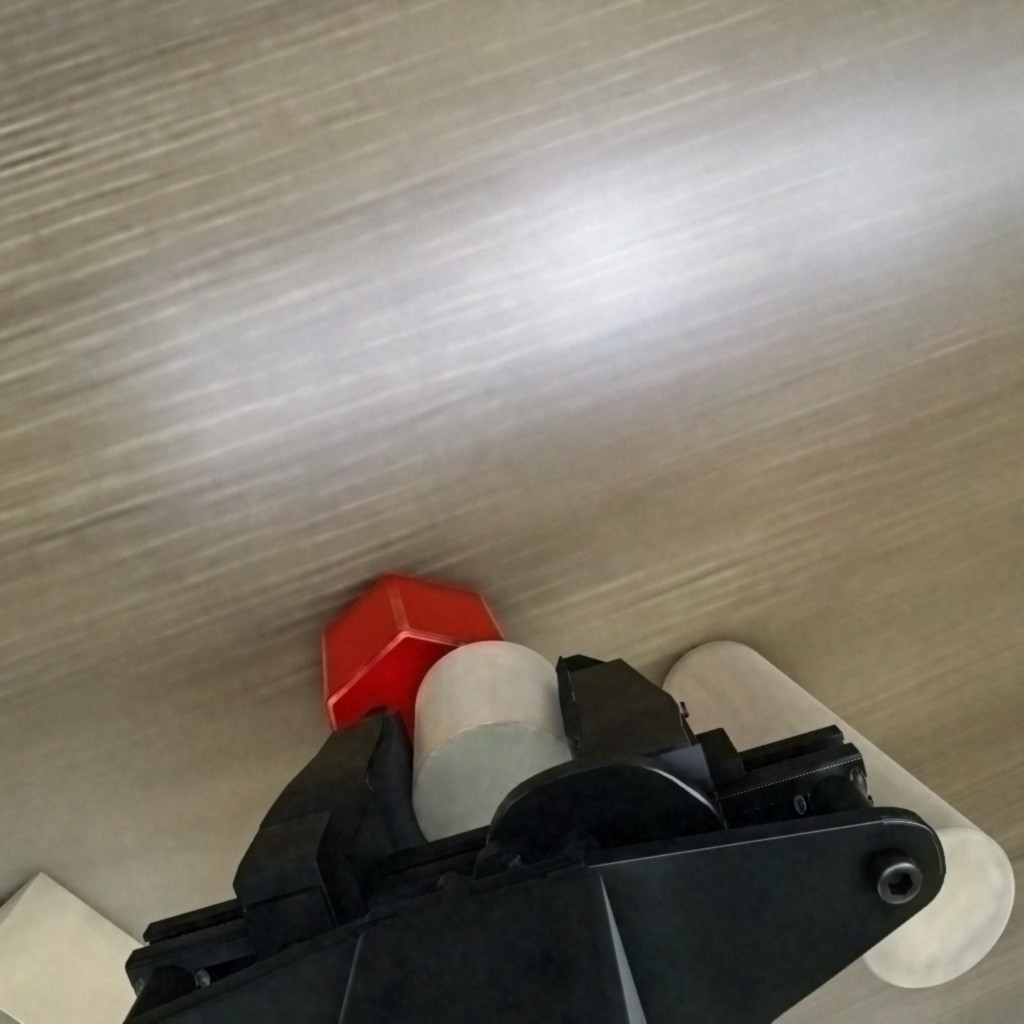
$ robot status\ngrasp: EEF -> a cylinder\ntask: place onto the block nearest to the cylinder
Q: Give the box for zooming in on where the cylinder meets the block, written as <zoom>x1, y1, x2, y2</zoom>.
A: <zoom>120, 430, 710, 1020</zoom>
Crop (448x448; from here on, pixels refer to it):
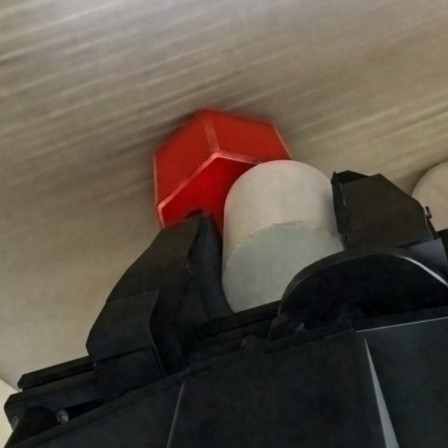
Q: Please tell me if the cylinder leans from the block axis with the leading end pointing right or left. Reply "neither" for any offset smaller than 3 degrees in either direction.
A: Right
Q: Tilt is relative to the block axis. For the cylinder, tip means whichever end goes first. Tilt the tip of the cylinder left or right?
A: Left
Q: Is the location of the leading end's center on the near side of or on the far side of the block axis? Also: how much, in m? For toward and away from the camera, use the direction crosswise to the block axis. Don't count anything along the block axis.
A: 0.0023 m to the near side
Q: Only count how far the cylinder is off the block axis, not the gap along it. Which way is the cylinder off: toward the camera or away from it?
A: Toward the camera, 2.3 mm.
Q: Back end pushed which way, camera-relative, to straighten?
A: Toward the camera.
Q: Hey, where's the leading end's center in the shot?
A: [282, 210]
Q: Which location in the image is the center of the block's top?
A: [236, 225]
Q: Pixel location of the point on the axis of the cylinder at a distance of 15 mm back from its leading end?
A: [285, 244]
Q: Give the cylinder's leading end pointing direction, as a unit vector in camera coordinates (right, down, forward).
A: [-0.07, -0.33, 0.94]
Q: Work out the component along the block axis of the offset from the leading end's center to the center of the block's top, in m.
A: 0.0052
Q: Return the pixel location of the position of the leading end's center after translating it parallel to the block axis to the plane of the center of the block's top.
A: [279, 202]
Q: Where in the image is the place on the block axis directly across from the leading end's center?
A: [238, 234]
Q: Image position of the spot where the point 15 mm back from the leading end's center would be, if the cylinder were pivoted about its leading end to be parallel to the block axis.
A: [293, 237]
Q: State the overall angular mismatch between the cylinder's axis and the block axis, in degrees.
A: 10
